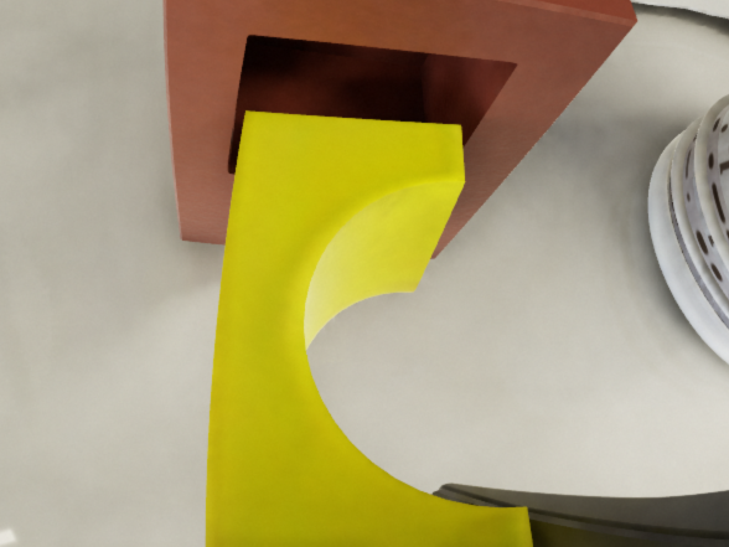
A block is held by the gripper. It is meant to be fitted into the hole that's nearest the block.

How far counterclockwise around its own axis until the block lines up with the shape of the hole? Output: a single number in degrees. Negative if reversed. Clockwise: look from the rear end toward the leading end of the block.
-2
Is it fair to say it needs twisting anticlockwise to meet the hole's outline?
No
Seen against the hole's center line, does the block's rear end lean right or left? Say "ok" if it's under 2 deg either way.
ok
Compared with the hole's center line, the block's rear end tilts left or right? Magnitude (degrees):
1 deg left
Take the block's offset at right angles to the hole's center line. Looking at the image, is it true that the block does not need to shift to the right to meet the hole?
No
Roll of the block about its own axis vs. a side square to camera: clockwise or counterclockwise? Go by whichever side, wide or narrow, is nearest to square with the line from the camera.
Clockwise
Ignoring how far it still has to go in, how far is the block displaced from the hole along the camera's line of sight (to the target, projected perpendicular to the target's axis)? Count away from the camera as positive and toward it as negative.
+9.4 mm
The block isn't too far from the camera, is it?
Yes, it is.
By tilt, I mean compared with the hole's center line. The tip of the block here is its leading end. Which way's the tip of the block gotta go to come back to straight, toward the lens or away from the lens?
Toward
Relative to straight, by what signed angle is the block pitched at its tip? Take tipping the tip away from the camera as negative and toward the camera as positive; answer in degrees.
-10°
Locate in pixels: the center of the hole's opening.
[355, 126]
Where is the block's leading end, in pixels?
[337, 180]
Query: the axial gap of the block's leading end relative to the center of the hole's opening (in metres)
0.0039
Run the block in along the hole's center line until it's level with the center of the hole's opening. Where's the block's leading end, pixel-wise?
[337, 158]
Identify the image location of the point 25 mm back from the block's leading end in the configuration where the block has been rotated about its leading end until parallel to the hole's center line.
[341, 342]
